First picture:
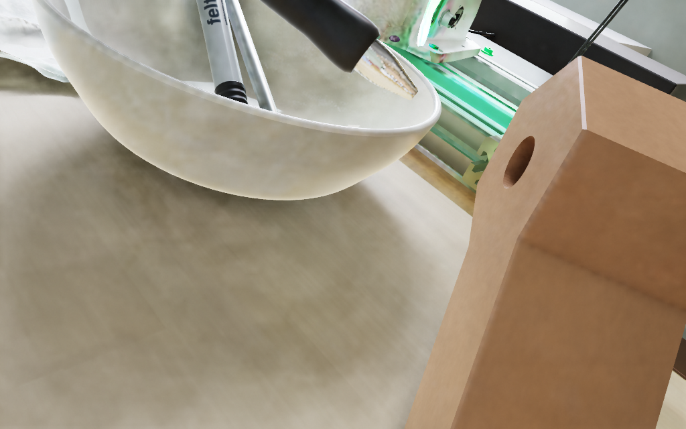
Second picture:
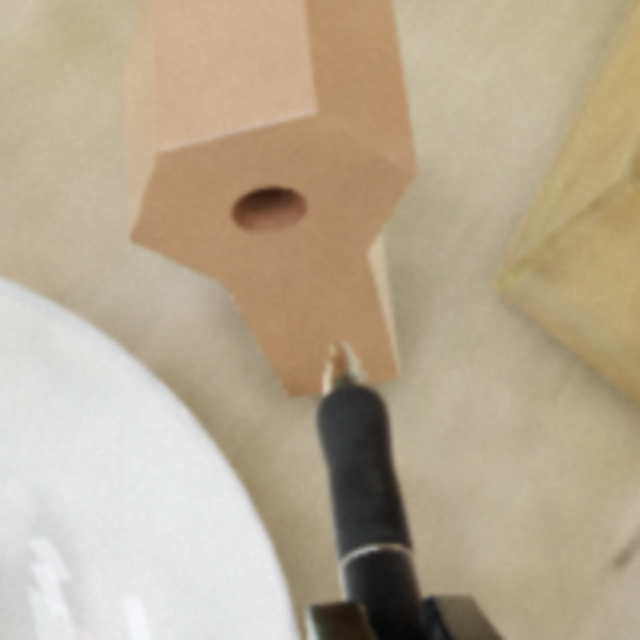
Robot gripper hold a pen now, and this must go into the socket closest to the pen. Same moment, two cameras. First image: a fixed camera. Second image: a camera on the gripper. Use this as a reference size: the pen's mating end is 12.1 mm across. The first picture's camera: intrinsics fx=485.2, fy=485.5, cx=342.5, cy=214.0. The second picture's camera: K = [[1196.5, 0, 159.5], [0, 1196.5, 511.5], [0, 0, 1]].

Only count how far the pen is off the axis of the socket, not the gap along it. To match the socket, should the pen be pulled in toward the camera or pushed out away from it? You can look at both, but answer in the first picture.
Pushed out
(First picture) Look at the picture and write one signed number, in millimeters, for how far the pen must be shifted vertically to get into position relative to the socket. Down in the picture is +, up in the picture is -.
+5 mm
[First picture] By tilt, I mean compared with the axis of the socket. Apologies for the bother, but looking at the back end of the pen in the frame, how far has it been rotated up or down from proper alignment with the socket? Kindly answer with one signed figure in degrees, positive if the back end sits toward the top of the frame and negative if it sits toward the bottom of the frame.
+16.1°
